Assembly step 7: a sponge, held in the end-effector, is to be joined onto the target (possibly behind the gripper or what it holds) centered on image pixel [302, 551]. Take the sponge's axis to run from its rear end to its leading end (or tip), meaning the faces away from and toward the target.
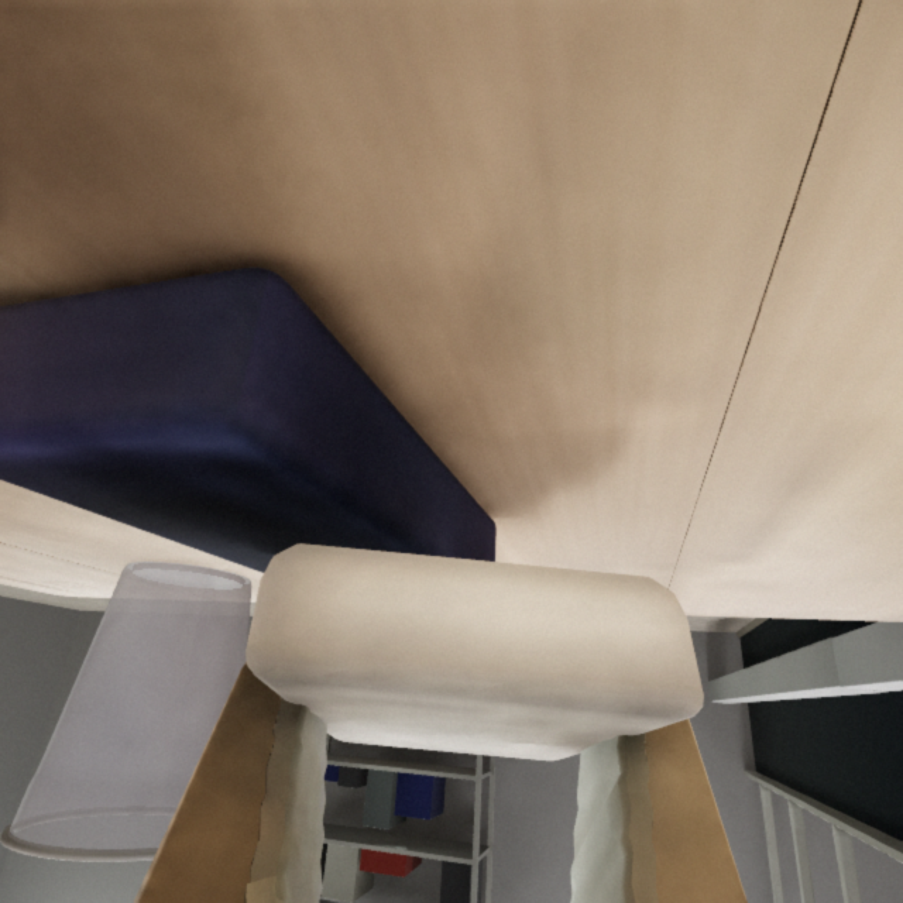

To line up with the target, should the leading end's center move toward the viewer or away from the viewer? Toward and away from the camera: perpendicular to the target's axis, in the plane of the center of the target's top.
Away
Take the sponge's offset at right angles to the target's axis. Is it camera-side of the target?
Yes.
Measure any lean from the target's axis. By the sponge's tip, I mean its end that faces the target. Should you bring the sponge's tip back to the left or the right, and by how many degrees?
The left, 2°
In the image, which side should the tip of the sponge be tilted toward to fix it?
Left
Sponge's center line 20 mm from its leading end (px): [451, 731]
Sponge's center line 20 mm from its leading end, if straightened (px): [453, 732]
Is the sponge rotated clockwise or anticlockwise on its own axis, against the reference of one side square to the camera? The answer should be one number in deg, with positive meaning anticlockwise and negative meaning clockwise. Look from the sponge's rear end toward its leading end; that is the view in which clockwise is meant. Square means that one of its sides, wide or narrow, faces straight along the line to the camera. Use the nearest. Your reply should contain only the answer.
-2
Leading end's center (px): [458, 629]
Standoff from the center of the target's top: 16 mm
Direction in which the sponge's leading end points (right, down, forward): [0.08, -0.85, 0.52]
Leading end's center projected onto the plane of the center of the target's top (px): [463, 556]
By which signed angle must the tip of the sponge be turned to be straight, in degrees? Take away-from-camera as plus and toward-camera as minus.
-8°
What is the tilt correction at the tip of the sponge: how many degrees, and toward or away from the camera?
8° toward the camera
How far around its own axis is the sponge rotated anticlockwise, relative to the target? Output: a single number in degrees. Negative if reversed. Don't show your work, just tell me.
-20
